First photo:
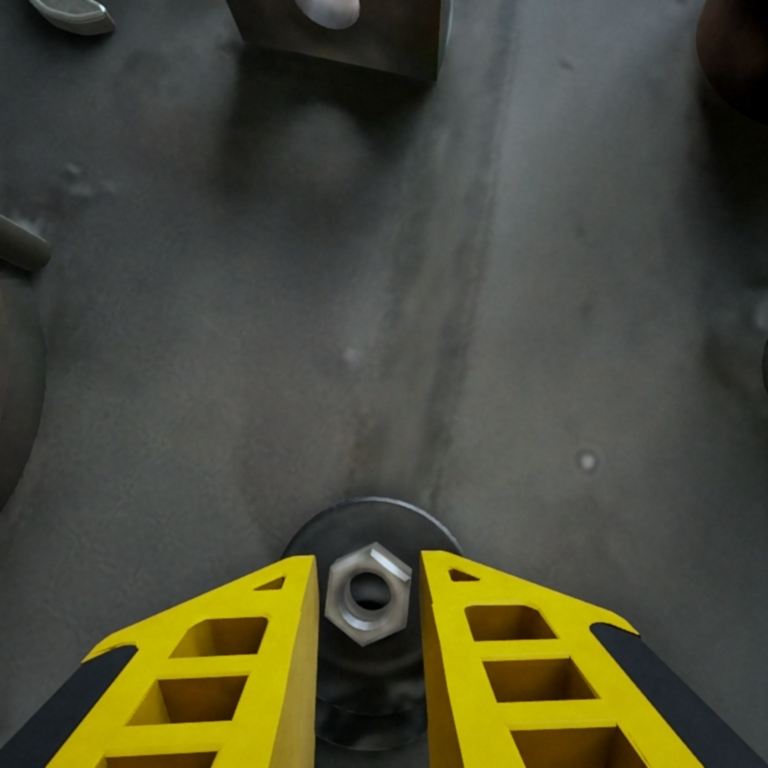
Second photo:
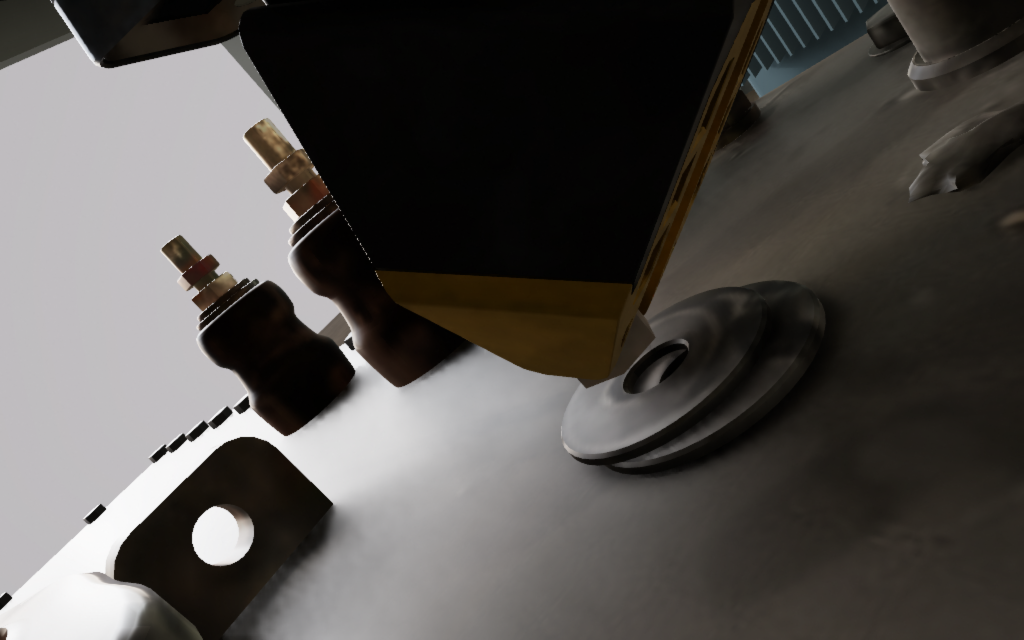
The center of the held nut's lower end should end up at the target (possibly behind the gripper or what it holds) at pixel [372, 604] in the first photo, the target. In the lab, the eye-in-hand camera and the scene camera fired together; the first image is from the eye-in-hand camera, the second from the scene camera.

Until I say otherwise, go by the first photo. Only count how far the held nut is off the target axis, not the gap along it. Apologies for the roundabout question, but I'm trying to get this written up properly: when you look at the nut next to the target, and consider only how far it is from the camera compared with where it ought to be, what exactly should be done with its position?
Move it farther from the camera
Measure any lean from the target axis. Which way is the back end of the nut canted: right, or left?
It's canted left.
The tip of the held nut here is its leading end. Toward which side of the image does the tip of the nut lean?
Right
